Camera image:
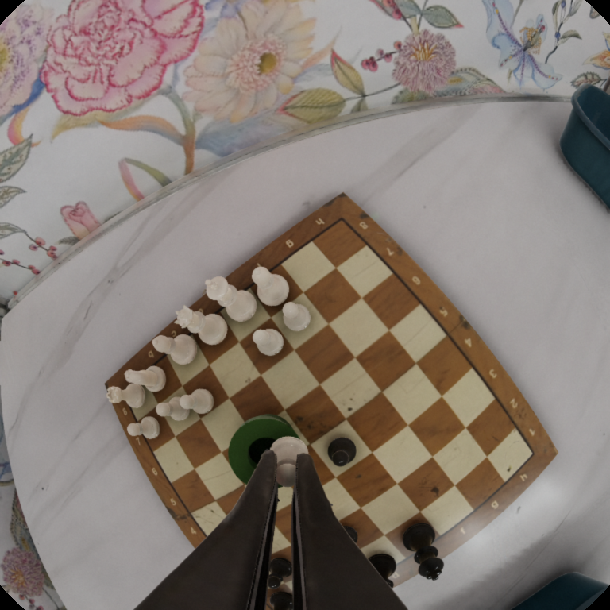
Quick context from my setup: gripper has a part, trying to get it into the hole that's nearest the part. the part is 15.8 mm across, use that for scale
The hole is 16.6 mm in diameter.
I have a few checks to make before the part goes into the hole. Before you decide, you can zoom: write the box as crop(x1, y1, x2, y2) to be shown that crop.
crop(220, 390, 360, 530)
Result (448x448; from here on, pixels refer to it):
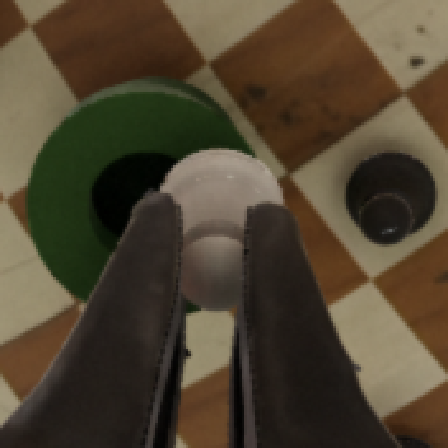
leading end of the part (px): (220,204)
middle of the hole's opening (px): (148,209)
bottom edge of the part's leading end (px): (221,257)
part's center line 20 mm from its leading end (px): (216,274)
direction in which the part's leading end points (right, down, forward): [-0.03, 0.11, 0.99]

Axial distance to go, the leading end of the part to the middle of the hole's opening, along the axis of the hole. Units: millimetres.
Unclear from nearly end-on: about 0 to 15 mm. A side view would settle it.
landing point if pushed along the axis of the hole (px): (211,190)

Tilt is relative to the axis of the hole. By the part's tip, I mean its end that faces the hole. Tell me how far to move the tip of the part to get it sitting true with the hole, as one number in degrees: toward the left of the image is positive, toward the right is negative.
7°

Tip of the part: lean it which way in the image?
Left

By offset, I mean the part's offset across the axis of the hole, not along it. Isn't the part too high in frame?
Yes

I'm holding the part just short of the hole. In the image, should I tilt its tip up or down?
Down

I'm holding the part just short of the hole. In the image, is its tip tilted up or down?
Up
